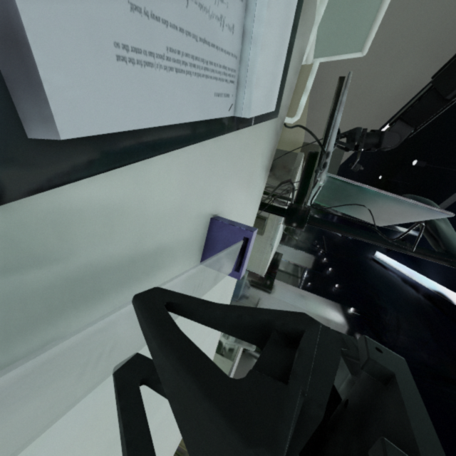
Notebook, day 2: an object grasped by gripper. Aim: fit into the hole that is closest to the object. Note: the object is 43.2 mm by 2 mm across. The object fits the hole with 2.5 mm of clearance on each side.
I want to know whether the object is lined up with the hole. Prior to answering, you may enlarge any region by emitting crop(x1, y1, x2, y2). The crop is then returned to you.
crop(160, 200, 280, 320)
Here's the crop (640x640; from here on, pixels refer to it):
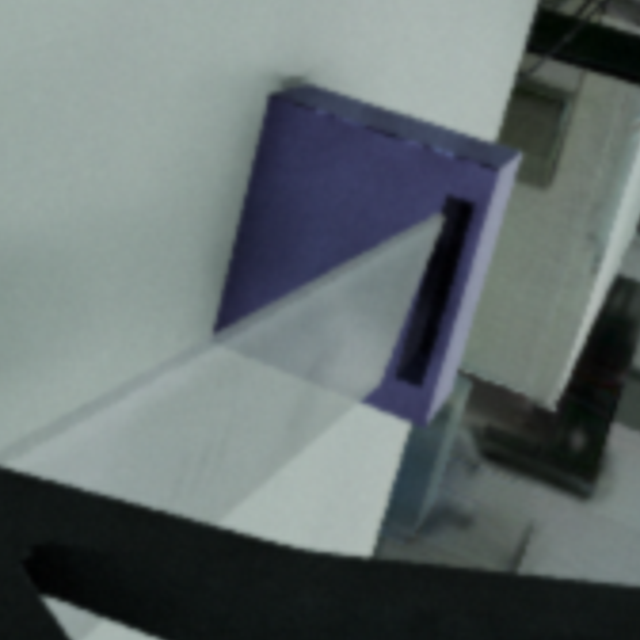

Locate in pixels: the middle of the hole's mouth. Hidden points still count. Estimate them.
(434, 293)

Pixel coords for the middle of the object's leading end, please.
(407, 301)

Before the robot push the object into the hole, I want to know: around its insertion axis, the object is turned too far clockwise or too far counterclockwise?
Too far clockwise

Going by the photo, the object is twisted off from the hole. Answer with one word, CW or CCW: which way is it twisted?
CW

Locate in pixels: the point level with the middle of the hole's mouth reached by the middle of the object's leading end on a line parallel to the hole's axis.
(427, 281)

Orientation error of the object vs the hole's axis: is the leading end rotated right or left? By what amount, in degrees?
Right, 3.6 degrees

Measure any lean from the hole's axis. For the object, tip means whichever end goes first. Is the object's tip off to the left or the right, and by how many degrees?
The right, 3.6°

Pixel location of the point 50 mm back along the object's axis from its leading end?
(313, 368)

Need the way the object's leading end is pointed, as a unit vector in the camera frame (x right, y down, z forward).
[0.38, -0.12, 0.92]

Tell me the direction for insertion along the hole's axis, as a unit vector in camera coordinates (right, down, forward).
[0.32, -0.15, 0.93]
